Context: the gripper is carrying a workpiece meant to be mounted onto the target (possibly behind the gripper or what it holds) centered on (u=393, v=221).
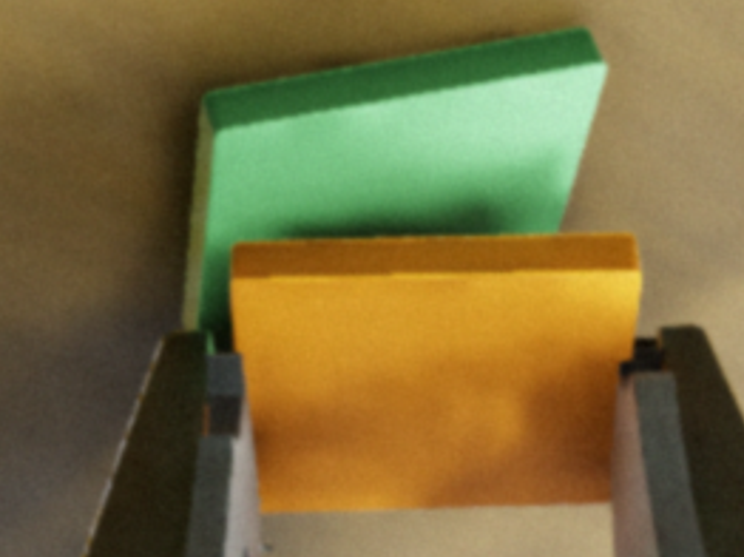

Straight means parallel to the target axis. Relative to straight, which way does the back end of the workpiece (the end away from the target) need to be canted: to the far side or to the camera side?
Far side
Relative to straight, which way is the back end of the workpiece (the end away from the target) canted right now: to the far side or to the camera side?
Camera side
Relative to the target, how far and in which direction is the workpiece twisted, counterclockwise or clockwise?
It's twisted 6° counterclockwise.
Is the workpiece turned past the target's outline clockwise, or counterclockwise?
counterclockwise
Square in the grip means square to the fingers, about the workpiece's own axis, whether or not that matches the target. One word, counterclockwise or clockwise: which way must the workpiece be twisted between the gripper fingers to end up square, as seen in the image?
counterclockwise
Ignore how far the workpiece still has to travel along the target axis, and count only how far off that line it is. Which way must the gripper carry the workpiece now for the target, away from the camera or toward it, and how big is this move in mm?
Toward the camera, 8 mm.
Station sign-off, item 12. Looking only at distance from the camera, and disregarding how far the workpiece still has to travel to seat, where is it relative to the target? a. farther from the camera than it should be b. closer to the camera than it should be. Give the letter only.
a
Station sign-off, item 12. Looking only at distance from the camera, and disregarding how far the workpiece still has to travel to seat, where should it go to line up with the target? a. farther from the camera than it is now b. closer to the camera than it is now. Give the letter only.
b
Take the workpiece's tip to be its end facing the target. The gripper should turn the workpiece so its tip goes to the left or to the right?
So the tip goes to the left.
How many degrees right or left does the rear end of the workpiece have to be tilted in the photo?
14° right.
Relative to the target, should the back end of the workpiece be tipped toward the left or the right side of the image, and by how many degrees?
Toward the right side, 14 degrees
